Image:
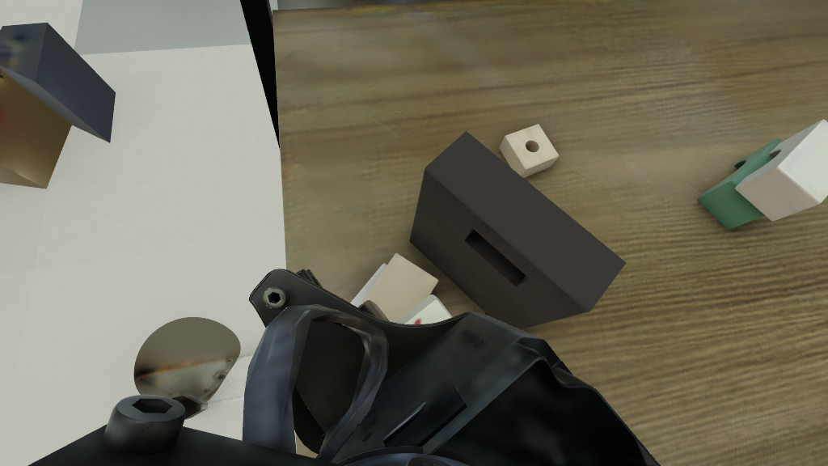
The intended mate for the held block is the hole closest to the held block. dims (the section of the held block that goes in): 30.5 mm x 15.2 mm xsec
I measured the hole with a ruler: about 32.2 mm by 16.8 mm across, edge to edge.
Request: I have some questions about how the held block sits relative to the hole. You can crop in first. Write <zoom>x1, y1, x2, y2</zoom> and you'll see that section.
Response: <zoom>350, 170, 600, 420</zoom>
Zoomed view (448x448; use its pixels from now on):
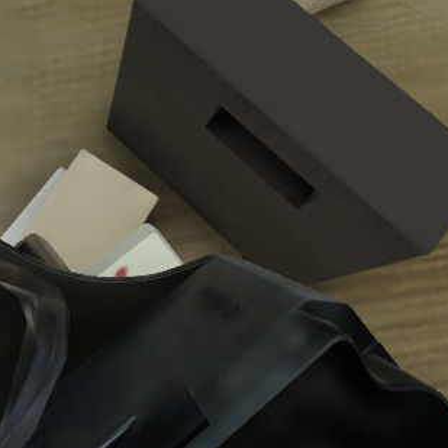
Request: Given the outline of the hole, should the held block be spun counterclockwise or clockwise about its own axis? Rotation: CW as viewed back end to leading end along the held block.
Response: counterclockwise
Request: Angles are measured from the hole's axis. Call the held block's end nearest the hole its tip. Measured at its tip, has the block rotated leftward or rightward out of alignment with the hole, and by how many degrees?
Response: Rightward, 7.0°
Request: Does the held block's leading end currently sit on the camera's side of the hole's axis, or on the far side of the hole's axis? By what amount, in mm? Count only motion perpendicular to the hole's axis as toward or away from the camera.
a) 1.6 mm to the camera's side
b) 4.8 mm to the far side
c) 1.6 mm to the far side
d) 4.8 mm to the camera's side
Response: d
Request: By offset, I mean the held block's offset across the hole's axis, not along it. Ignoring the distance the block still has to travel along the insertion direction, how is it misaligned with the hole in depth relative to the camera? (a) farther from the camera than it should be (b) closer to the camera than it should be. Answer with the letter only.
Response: b
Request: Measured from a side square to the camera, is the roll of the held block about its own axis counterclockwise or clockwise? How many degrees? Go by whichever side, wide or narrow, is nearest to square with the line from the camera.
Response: clockwise, 14.0°
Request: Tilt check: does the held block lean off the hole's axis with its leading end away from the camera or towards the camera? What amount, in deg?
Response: towards, 10.5°
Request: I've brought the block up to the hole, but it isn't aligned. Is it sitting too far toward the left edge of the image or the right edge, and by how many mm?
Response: The right edge, 6.2 mm
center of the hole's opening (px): (259, 158)
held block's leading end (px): (192, 273)
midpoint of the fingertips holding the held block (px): (71, 365)
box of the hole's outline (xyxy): [204, 104, 322, 209]
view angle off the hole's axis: 66.3°
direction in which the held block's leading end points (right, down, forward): [0.77, -0.63, 0.10]
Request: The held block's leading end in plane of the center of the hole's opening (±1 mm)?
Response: no
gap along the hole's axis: 34.4 mm
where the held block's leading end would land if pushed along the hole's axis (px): (284, 169)
